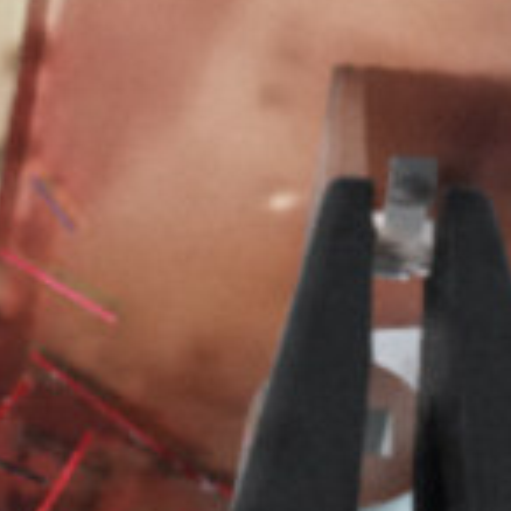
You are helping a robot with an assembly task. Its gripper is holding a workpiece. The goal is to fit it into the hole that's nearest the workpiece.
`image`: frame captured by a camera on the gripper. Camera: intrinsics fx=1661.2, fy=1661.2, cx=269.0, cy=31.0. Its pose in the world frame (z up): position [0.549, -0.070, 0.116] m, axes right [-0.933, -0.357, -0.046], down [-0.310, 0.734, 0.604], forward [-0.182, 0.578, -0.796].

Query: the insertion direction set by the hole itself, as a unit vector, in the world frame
[-0.25, 0.97, 0.00]
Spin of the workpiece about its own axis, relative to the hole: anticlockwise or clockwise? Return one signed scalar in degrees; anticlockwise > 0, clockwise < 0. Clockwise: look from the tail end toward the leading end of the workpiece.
-1.3
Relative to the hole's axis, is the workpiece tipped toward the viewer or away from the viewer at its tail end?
Toward
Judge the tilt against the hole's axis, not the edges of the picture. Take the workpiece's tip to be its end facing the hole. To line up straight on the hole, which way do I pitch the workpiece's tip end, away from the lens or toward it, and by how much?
Toward the lens, 23.8°
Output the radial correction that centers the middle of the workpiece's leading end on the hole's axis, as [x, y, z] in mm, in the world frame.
[1.0, 0.2, -0.3]
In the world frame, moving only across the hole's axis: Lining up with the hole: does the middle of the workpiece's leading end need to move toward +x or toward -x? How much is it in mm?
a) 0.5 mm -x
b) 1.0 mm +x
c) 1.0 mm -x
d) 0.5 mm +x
b
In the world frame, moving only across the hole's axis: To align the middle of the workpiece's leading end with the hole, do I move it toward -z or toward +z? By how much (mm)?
-z, 0.3 mm
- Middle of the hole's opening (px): (343, 427)
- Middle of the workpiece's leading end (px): (390, 270)
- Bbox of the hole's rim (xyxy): [295, 399, 391, 456]
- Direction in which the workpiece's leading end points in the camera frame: [-0.03, 0.49, 0.87]
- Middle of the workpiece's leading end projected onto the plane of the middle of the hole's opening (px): (354, 431)
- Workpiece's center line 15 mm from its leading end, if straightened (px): (421, 136)
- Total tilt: 23.8°
